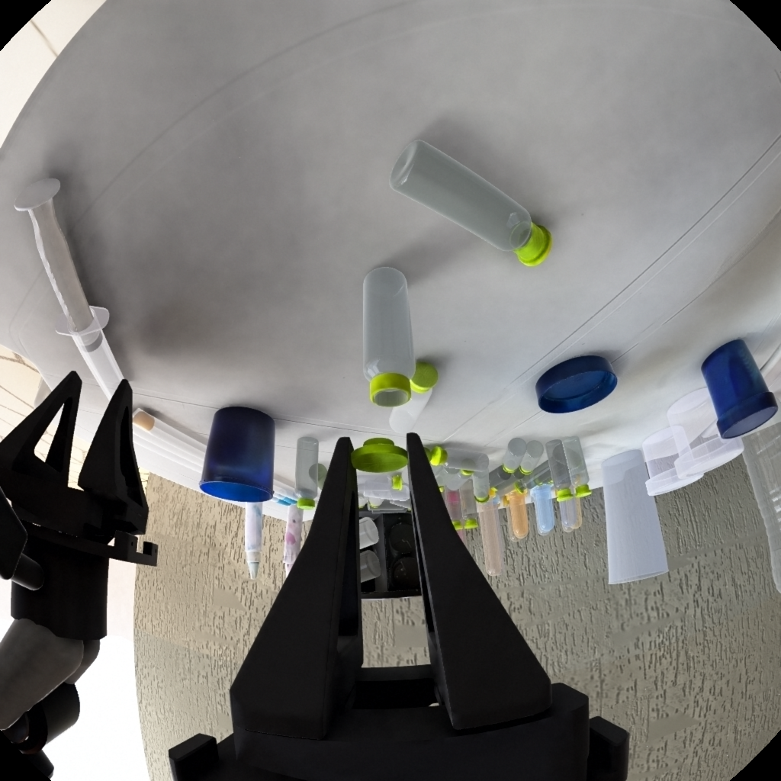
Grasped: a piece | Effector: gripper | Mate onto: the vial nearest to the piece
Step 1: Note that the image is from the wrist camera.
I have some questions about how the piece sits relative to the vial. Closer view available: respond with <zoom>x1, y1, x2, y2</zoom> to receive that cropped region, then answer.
<zoom>330, 350, 460, 480</zoom>
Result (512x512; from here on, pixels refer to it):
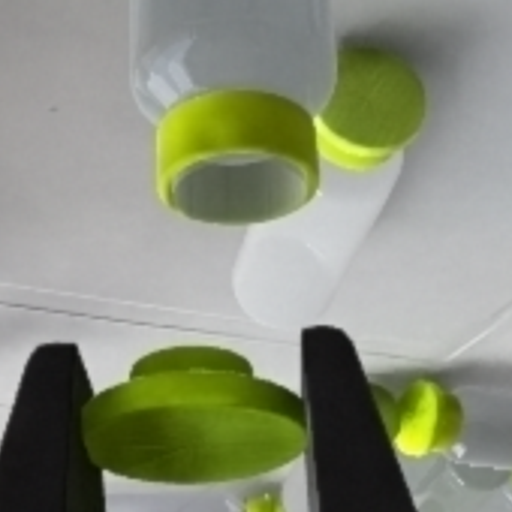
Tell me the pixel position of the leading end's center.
(191, 369)
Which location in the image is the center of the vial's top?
(239, 189)
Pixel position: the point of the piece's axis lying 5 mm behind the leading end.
(193, 429)
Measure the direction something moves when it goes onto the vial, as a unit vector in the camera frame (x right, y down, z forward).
[-0.05, -0.86, 0.51]
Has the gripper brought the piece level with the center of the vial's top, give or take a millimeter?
no
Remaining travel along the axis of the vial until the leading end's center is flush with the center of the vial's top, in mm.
18.6 mm
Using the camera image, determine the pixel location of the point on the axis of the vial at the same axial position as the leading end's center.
(251, 390)
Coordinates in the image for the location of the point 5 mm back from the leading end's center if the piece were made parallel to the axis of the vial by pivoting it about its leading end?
(194, 430)
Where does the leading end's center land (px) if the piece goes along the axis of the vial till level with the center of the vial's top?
(183, 162)
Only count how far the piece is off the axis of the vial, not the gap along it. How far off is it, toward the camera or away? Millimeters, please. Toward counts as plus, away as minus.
+5.2 mm
